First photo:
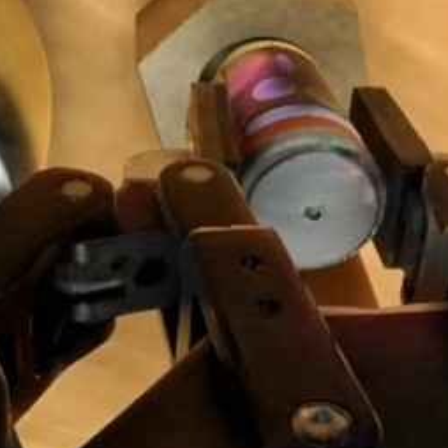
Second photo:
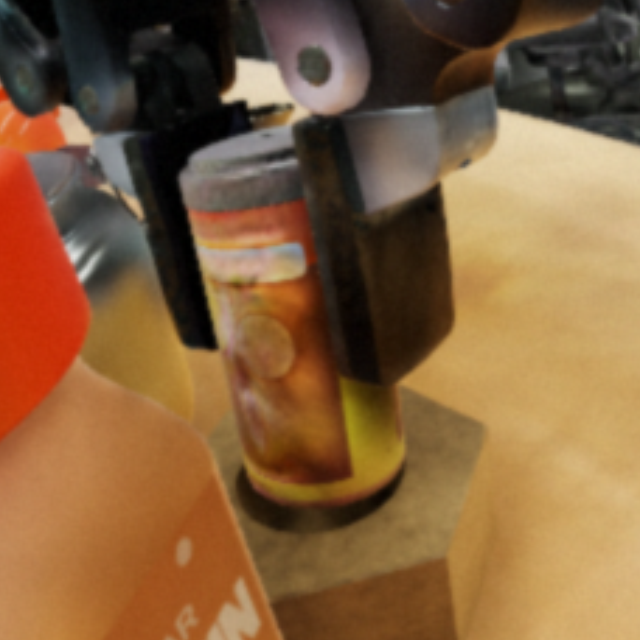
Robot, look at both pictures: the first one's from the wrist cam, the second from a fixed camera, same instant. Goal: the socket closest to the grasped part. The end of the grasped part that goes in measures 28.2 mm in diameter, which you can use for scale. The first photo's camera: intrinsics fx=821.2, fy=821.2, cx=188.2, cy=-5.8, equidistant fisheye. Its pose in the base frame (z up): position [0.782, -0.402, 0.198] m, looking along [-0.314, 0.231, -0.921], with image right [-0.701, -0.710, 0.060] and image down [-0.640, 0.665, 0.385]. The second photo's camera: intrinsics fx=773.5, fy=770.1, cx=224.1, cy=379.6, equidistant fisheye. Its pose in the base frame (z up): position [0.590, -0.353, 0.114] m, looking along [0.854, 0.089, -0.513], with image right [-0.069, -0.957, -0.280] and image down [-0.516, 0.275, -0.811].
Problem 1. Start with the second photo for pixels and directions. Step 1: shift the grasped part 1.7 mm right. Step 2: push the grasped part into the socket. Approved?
Not yet. That move goes the wrong way. Tilt the grasped part's tail end 3° left and 6° to the near side, pivoting on its leading end. Shift the grasped part 1.7 mm left. Then slide it straight in.

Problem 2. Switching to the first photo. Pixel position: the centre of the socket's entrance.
(259, 93)

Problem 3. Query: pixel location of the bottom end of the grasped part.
(266, 92)

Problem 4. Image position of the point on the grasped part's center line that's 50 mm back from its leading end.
(298, 198)

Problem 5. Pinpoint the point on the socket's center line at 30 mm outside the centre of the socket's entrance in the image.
(279, 163)

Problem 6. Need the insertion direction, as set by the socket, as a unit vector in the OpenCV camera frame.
[-0.06, -0.39, 0.92]

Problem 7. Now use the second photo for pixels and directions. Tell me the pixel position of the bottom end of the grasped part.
(327, 464)

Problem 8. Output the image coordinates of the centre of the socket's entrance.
(319, 470)

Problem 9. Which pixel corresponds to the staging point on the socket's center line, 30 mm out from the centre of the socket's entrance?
(277, 324)

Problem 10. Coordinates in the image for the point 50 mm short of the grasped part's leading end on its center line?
(266, 180)

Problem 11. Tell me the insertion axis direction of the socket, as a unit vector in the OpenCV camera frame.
[0.28, 0.81, 0.51]

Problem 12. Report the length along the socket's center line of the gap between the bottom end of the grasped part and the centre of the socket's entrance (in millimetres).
1.2 mm

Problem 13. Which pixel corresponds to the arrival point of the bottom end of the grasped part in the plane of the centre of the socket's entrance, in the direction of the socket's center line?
(328, 469)

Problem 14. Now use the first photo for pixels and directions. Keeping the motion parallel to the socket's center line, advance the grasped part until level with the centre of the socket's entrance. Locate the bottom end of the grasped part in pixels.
(266, 89)

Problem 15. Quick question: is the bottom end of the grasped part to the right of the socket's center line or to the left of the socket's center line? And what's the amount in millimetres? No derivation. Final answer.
Right, 1.7 mm

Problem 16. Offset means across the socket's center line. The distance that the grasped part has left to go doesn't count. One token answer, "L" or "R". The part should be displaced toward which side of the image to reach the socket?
L
